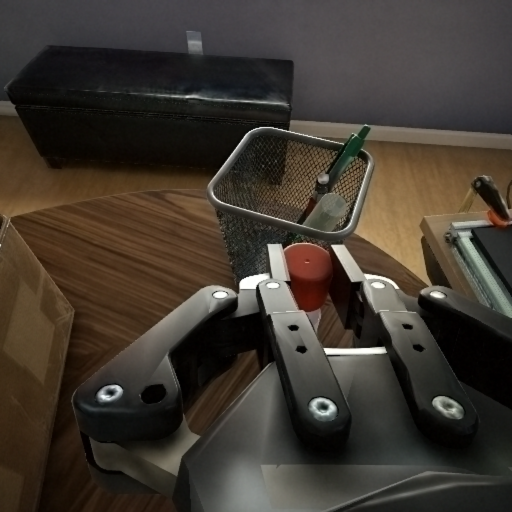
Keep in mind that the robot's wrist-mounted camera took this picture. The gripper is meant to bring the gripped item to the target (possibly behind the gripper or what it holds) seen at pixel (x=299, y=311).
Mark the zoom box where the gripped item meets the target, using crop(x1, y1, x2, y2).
crop(210, 230, 330, 350)
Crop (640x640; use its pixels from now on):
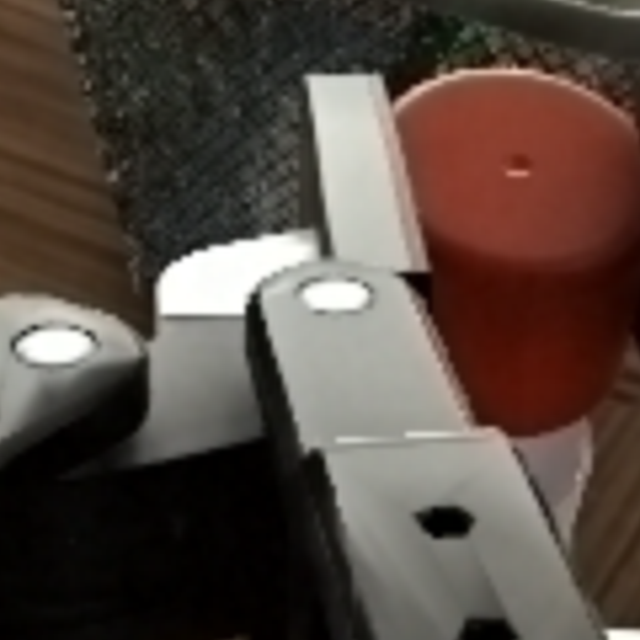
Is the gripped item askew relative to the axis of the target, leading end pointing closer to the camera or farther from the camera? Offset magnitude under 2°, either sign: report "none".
closer
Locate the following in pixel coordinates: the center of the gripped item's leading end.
(483, 325)
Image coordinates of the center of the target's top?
(476, 436)
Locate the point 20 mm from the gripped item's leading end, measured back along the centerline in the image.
(514, 177)
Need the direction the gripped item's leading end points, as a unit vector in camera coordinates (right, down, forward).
[-0.04, 0.70, 0.71]
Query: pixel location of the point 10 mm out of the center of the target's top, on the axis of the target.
(490, 383)
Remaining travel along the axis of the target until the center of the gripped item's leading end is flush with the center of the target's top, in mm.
19.2 mm
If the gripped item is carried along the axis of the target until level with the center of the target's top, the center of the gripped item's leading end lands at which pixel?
(459, 432)
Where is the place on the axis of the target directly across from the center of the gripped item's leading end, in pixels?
(503, 330)
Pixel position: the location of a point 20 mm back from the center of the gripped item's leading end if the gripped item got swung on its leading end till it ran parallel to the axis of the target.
(514, 194)
